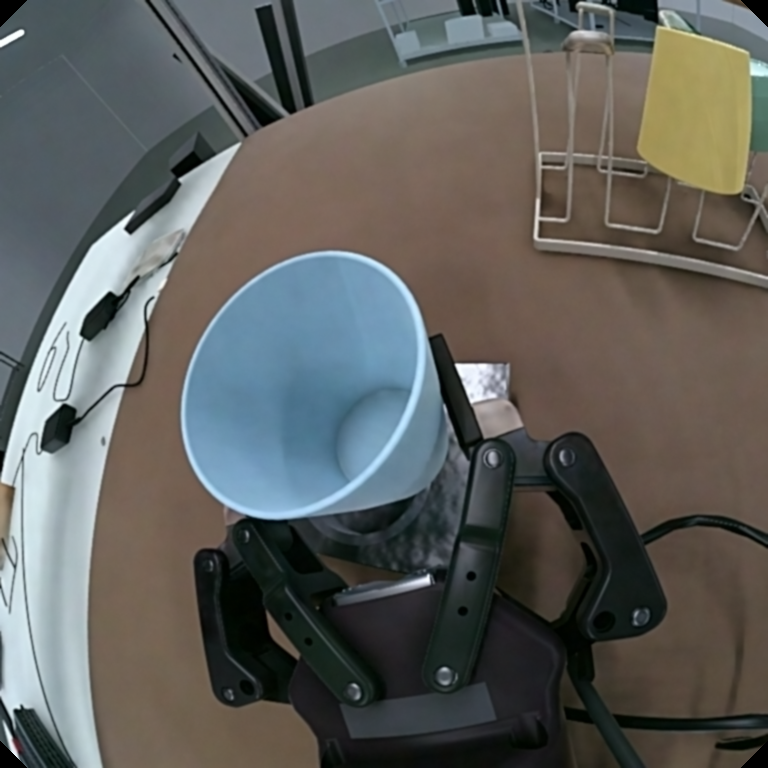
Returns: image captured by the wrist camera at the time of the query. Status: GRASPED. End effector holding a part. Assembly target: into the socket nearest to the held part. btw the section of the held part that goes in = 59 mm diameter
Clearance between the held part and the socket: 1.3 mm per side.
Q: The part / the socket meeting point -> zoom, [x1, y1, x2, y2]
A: [200, 260, 550, 610]
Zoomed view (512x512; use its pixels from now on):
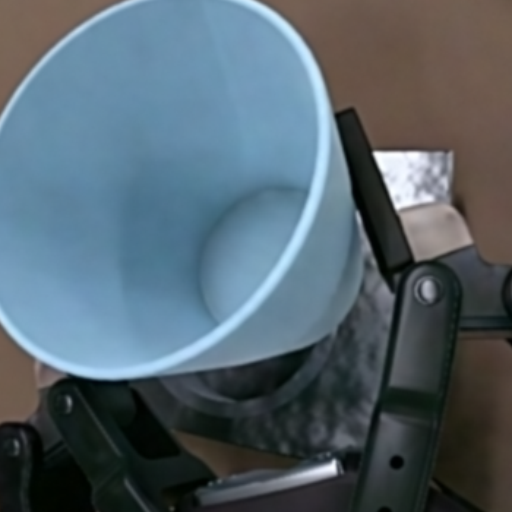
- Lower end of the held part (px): [277, 266]
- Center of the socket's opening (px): [232, 311]
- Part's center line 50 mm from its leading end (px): [205, 220]
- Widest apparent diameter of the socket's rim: 179 px
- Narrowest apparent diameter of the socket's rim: 164 px
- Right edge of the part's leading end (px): [363, 257]
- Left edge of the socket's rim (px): [153, 315]
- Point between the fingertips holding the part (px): [200, 166]
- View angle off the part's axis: 23 degrees
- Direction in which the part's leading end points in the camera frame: [0.34, 0.35, 0.87]
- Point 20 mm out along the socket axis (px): [206, 298]
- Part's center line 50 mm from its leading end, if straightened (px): [206, 208]
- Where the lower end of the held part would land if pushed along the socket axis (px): [288, 275]
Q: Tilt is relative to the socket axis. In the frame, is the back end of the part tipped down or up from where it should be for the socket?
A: down
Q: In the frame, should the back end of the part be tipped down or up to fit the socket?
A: up
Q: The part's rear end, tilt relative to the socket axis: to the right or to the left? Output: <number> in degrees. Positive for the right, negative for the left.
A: 0
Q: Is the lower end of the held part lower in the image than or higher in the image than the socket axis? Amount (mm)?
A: Higher, 10.6 mm
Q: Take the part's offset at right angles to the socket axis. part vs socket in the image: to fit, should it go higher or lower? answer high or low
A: low
